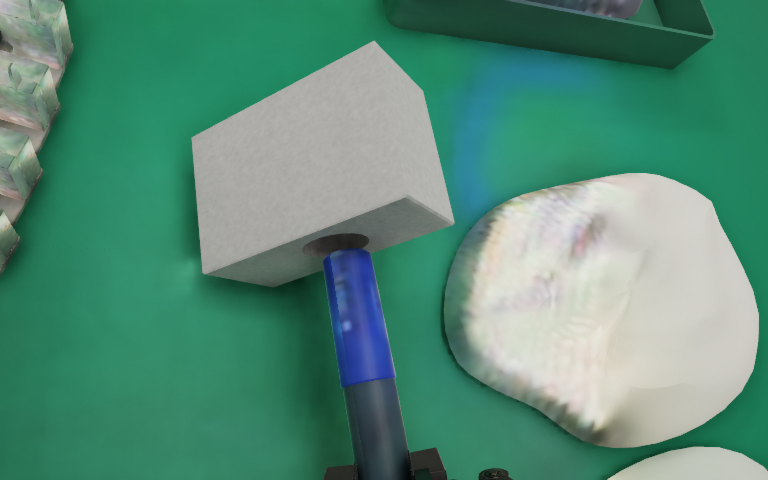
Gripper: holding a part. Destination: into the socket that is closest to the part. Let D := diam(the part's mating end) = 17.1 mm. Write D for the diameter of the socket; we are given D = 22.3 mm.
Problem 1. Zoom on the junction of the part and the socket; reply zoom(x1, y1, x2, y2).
zoom(230, 210, 450, 430)
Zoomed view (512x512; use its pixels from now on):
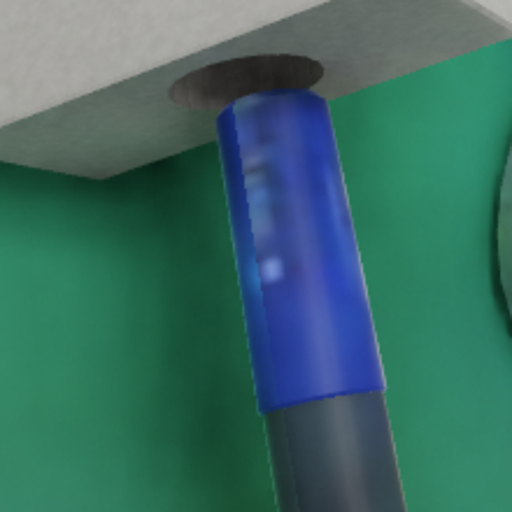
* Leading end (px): (270, 106)
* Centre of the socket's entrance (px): (246, 83)
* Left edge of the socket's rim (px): (167, 96)
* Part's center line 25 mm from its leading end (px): (300, 275)
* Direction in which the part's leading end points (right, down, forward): [-0.19, -0.93, 0.32]
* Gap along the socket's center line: 3 mm
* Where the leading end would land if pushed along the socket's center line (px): (267, 87)
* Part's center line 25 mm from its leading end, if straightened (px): (299, 276)
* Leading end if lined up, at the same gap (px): (249, 102)
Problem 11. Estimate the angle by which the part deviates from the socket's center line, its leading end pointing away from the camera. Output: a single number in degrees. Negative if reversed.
0
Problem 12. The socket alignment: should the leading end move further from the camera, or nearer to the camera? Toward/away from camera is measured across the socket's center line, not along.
Nearer
